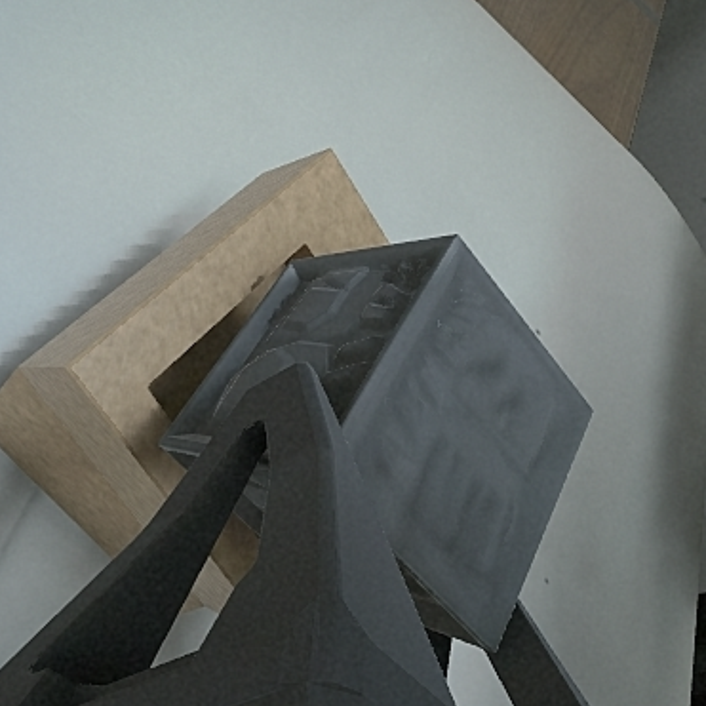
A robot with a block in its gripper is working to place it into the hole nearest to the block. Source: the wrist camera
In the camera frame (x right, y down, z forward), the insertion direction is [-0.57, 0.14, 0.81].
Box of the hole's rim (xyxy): [146, 242, 412, 570]
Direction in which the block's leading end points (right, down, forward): [-0.60, 0.13, 0.79]
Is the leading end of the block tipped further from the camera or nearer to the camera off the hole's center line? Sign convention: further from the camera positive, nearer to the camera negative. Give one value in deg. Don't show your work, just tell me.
-2.0
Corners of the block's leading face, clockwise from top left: [290, 259], [415, 399], [312, 585], [155, 443]
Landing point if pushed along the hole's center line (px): [272, 416]
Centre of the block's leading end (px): [301, 418]
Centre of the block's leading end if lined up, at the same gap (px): [322, 400]
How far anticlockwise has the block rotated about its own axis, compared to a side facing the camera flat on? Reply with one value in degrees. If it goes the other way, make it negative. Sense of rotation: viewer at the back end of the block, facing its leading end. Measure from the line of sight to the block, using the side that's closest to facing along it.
-32.6
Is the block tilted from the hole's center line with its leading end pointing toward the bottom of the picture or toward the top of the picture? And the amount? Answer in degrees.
0.6° up
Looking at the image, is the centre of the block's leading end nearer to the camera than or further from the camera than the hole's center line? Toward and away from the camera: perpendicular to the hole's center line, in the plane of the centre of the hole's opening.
Nearer
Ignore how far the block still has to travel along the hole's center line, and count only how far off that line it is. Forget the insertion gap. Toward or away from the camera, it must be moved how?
Away from the camera
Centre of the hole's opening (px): [294, 399]
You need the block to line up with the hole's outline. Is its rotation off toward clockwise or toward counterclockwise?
It's off toward counterclockwise.
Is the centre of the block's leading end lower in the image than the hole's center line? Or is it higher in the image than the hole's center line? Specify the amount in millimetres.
5 mm lower
